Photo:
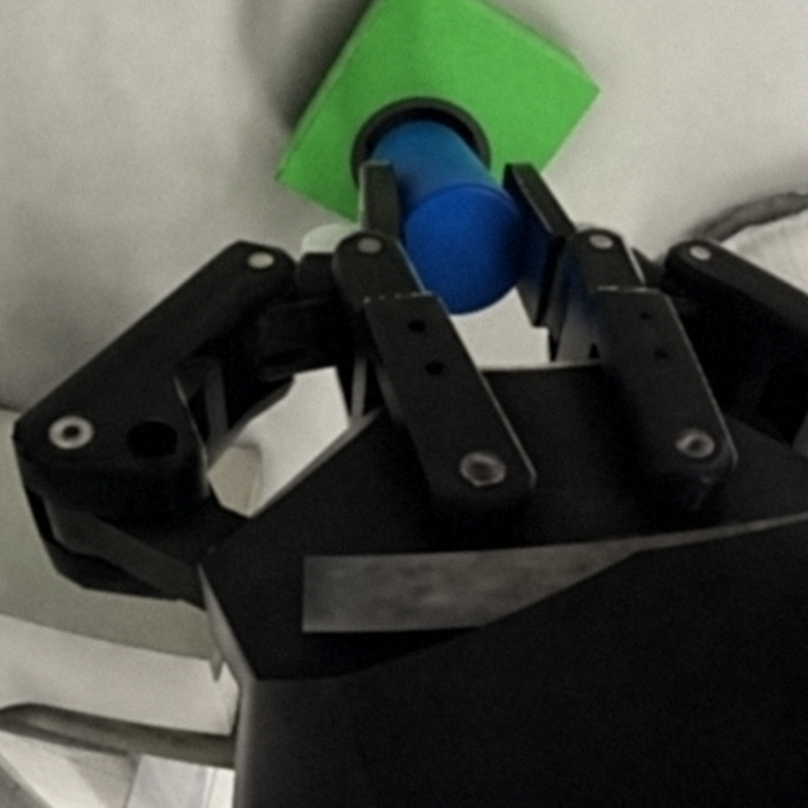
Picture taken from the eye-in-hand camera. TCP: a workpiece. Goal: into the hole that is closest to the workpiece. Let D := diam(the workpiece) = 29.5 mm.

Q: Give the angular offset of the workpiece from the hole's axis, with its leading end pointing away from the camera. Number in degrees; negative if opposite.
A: 9

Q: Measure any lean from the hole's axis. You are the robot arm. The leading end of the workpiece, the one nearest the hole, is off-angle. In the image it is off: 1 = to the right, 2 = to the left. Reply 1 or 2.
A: 2

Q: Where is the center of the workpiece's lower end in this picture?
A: (420, 171)

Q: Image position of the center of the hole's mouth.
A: (420, 163)

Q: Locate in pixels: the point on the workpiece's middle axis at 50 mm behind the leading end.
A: (453, 234)

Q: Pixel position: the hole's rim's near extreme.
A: (417, 106)

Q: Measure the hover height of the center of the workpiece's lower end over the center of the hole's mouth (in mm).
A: 5 mm

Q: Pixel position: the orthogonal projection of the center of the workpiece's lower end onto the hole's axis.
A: (421, 171)

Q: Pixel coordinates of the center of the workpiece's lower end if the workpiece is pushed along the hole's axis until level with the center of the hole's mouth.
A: (419, 163)

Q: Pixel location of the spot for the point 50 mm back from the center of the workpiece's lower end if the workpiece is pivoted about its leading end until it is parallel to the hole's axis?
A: (424, 268)
